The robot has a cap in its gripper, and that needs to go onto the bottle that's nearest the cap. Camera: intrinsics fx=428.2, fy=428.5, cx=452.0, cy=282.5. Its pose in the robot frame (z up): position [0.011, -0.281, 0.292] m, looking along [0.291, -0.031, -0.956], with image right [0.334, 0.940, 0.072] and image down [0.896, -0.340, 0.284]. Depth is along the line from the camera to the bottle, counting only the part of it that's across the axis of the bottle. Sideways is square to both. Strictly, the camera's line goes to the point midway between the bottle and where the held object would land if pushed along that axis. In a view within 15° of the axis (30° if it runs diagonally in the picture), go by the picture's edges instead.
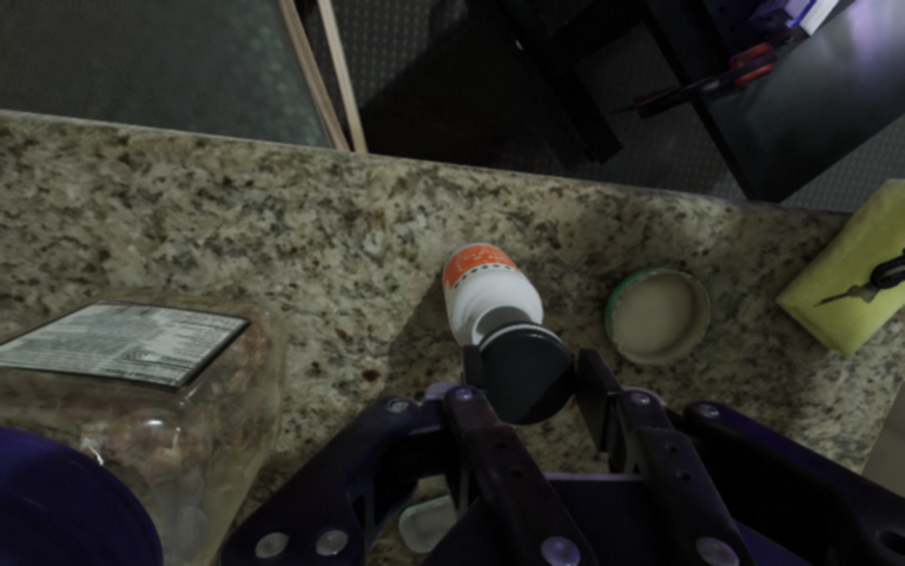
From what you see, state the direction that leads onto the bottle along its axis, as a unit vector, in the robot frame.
[0.00, 0.00, -1.00]

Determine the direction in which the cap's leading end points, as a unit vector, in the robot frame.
[0.07, 0.02, -1.00]

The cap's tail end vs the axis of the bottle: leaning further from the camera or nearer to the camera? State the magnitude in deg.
nearer, 4°

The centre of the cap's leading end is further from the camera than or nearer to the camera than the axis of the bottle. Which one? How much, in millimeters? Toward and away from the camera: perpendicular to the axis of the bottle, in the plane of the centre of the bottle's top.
further, 2 mm

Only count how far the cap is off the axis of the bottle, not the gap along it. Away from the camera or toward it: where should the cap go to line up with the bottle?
Toward it

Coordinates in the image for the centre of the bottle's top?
(504, 334)

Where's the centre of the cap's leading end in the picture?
(519, 365)

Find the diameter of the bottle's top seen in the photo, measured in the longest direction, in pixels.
66 px

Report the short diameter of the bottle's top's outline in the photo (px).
59 px

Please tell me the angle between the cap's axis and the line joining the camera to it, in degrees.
26°

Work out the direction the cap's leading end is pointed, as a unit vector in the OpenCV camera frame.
[-0.03, -0.23, 0.97]

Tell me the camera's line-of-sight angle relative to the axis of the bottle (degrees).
26°

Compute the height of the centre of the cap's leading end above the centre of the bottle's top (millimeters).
29 mm

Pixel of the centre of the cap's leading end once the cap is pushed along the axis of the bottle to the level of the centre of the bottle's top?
(505, 337)
